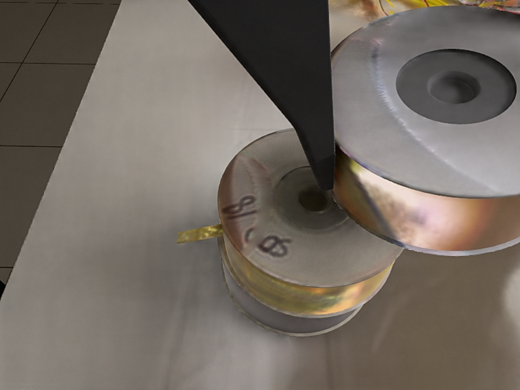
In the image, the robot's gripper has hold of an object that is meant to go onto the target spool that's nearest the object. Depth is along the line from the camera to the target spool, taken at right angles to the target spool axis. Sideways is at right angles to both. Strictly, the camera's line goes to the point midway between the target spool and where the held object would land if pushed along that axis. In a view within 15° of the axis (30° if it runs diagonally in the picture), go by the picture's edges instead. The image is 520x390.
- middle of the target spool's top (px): [315, 195]
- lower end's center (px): [434, 153]
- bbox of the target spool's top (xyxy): [217, 126, 413, 286]
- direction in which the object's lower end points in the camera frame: [0.15, 0.58, 0.80]
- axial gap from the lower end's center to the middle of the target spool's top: 26 mm
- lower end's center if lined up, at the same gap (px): [324, 145]
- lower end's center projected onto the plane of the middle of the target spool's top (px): [410, 202]
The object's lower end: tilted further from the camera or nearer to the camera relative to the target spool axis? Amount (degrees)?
further, 4°
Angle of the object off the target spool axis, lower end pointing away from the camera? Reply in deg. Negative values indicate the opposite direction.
4
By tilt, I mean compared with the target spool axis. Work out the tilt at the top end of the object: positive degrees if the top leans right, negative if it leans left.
-8°
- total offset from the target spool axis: 33 mm
